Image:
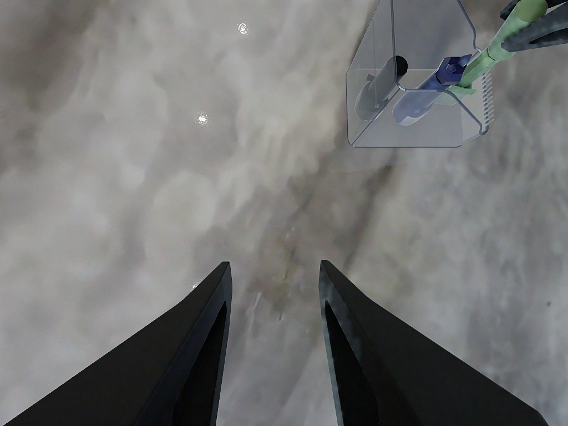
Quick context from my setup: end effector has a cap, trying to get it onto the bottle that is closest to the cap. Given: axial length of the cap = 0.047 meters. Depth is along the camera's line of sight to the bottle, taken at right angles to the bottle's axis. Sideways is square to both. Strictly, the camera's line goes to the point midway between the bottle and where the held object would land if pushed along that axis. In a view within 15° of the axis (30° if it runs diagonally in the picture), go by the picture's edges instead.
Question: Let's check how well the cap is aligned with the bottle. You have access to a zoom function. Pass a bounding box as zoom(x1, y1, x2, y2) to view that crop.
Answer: zoom(428, 0, 568, 140)
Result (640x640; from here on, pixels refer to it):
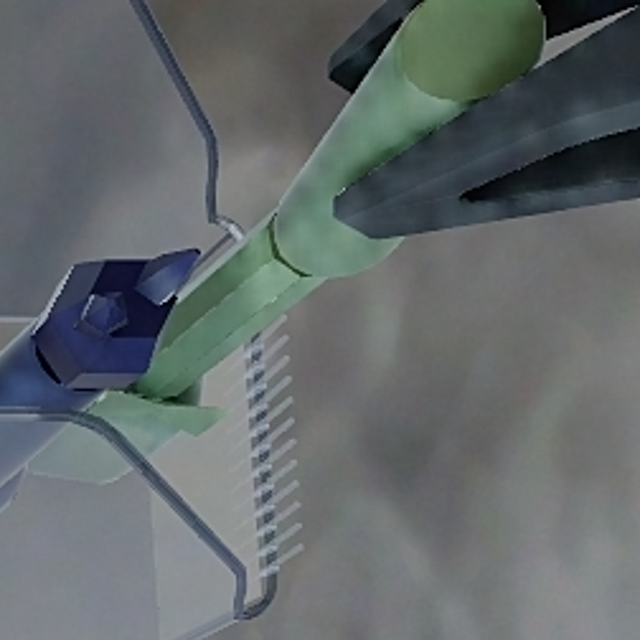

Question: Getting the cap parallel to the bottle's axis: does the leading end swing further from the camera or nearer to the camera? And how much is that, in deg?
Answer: Nearer, 18°
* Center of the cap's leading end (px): (340, 219)
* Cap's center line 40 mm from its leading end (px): (448, 72)
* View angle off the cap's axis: 31°
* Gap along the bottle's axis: 7.0 mm
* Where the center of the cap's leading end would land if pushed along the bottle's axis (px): (310, 244)
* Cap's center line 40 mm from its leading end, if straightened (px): (551, 45)
